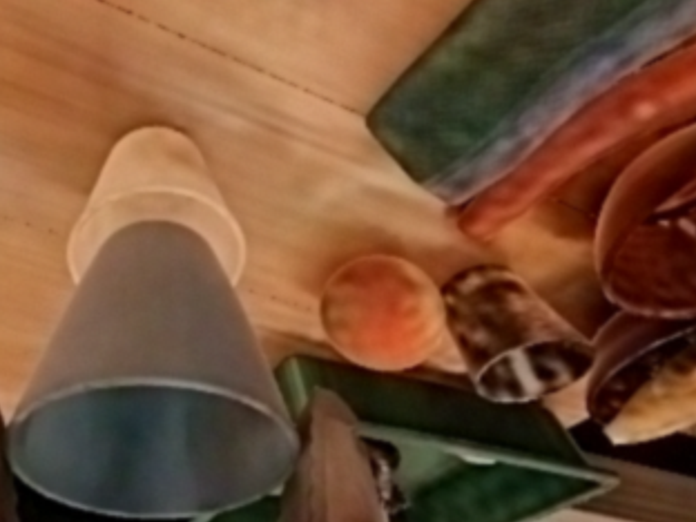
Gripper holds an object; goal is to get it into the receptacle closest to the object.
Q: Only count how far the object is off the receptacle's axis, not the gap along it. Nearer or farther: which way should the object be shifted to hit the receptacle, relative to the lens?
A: Farther
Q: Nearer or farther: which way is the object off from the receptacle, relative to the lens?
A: Nearer
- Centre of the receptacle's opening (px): (156, 263)
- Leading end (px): (156, 264)
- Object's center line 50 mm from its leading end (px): (153, 367)
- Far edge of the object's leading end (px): (156, 305)
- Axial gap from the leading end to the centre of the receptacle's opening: 32 mm
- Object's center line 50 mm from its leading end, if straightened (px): (156, 366)
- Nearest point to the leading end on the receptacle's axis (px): (156, 311)
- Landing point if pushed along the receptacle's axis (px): (156, 217)
